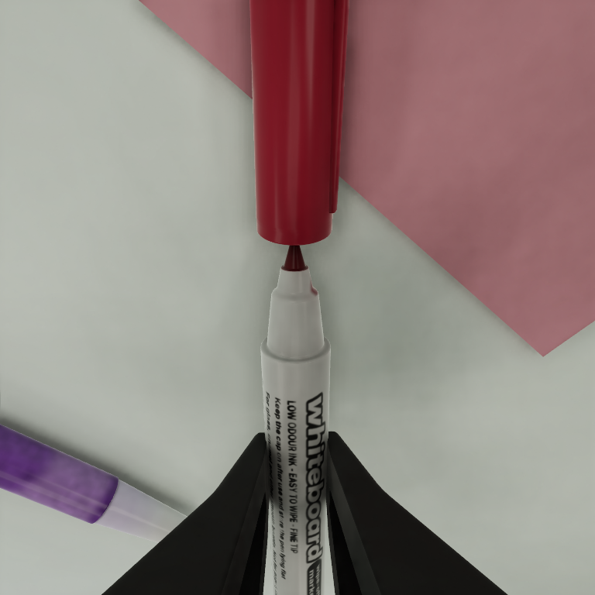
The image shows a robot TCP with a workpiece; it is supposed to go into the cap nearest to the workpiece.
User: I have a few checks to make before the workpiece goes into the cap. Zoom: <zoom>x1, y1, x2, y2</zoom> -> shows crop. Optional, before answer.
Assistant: <zoom>210, 200, 380, 370</zoom>
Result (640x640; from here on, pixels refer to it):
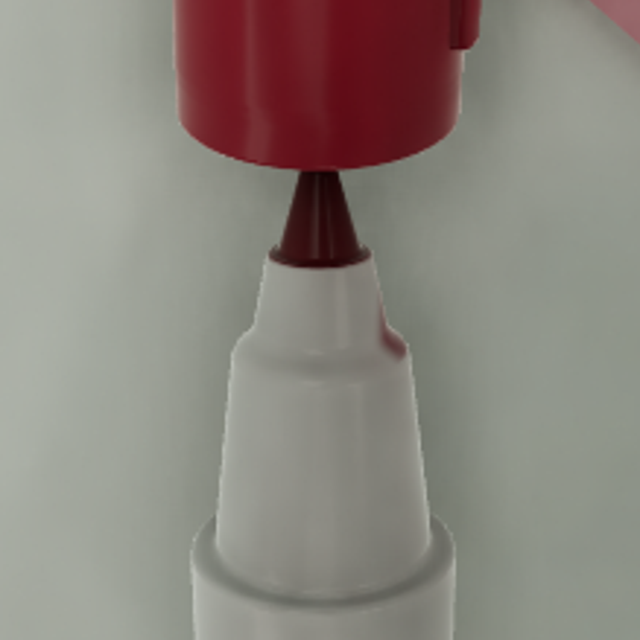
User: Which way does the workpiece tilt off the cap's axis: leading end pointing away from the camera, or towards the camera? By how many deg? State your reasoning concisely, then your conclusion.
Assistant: Leading end at (318, 148)
20 mm back along its center line: (321, 469)
If it were straight, that would be at (318, 437)
The difference has a component of 36.2 px towards the camera
At about 9.55 px/mm, that's 36.2 / 9.55 = 3.8 mm
Its back end leans asin(3.8 / 20) = 11° that way, so its leading end points away from the camera
Final answer: 11 deg away
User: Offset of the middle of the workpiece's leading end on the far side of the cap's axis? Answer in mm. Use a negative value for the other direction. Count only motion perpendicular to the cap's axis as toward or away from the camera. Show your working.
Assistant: Leading end at (318, 148), cap at (318, 111)
Gap along the axis ≈ 2.2 mm
Pushed straight in, it lands at (318, 111)
Its miss has a component of 0.3 px towards the camera
Scale that way ≈ 7.33 px/mm
Offset = 0.3 / 7.33 = 0.0 mm
Final answer: 0.0
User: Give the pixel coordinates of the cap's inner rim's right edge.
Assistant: (444, 111)
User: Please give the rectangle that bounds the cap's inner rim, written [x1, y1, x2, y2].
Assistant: [193, 64, 441, 165]
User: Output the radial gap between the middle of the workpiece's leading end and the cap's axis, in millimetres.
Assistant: 0.0
